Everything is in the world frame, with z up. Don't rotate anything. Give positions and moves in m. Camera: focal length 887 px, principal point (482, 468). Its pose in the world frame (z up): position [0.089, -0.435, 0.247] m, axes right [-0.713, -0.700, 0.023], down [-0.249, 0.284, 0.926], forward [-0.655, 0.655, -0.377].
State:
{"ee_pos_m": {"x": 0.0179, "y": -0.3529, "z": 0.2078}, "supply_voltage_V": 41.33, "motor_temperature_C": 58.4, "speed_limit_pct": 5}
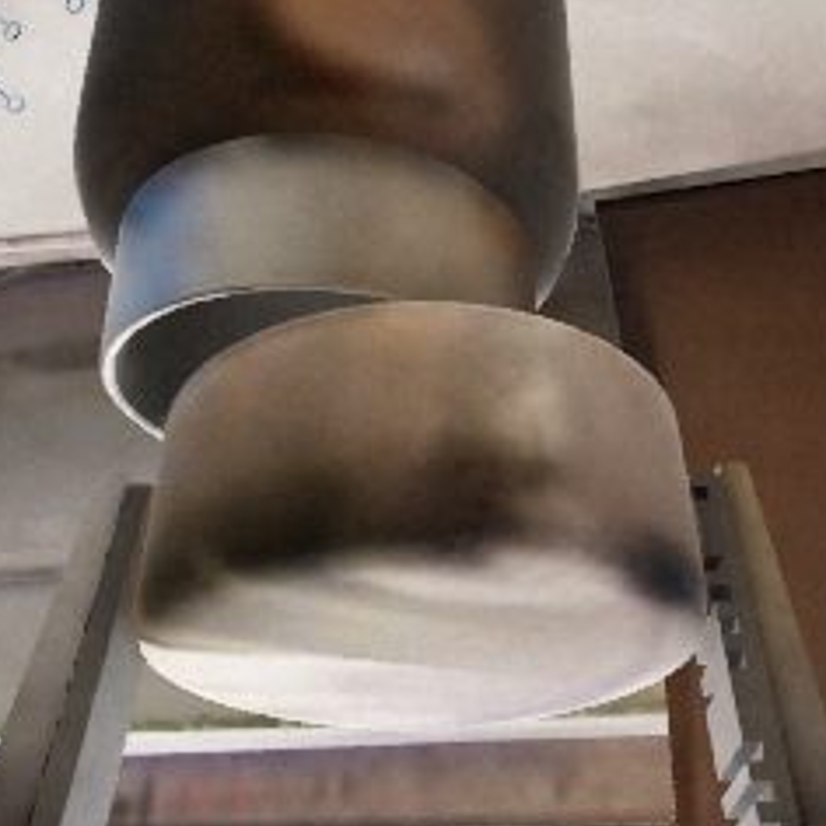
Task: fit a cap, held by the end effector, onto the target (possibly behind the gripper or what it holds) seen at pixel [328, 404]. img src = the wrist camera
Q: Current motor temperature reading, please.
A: 58.4 C
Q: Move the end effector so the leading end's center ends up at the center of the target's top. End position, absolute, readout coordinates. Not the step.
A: {"x": 0.0286, "y": -0.3444, "z": 0.1984}
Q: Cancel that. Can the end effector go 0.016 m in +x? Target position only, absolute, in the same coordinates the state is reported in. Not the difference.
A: {"x": 0.0339, "y": -0.3529, "z": 0.2078}
